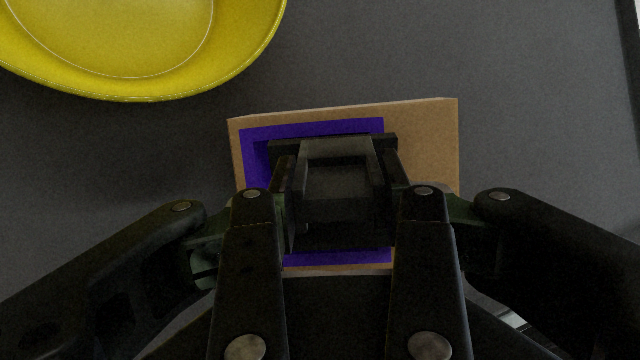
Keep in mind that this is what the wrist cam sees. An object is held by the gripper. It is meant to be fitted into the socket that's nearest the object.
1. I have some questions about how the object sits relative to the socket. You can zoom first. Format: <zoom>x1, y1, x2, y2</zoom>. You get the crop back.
<zoom>210, 60, 490, 340</zoom>
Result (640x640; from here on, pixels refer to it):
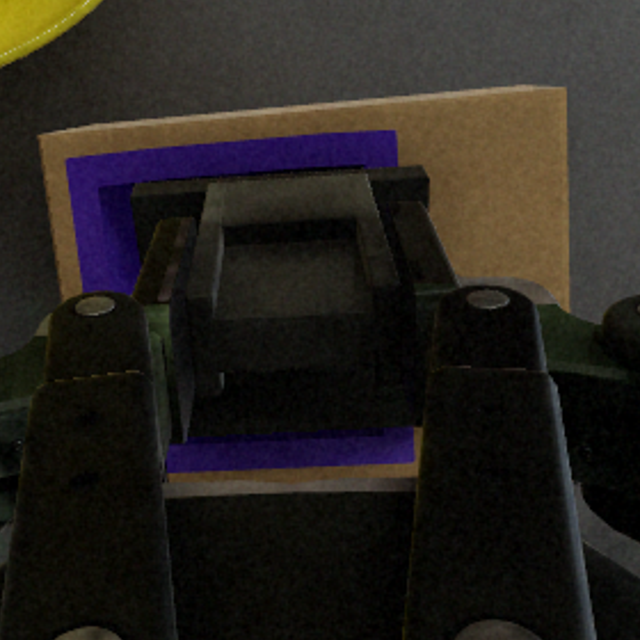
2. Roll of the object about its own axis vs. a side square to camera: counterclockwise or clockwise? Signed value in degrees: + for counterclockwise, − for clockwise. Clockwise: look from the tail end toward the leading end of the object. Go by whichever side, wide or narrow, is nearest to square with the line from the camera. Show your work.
Across its leading end, its midline runs from (153, 315) to (422, 300)
Square to the camera, that would run from (152, 312) to (422, 304)
So it's rolled about 2° counterclockwise
=> +2
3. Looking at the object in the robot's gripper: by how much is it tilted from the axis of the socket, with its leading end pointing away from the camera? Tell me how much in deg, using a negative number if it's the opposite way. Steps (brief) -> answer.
Leading end at (286, 308)
50 mm back along its center line: (291, 446)
If it were straight, that would be at (267, 388)
The difference has a component of 50.5 px farther from the camera
At about 5.8 px/mm, that's 50.5 / 5.8 = 8.7 mm
Its tail end leans asin(8.7 / 50) = 10° that way, so its leading end points closer to the camera
=> -10
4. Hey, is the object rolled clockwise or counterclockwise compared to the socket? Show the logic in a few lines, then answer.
Across its leading end, its midline runs from (153, 315) to (422, 300)
Matched to the socket, that would run from (153, 319) to (422, 296)
So it's rolled about 2° clockwise
=> Clockwise
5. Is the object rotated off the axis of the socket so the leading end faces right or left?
Left
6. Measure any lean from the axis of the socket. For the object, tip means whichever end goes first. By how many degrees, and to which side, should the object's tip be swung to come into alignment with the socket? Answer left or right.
8 degrees, right
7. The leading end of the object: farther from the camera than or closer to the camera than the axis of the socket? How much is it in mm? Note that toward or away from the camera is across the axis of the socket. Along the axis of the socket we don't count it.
7.1 mm closer
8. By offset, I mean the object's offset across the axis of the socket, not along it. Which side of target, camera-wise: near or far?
Near.
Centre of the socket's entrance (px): (243, 312)
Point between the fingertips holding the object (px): (292, 265)
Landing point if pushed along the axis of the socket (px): (289, 296)
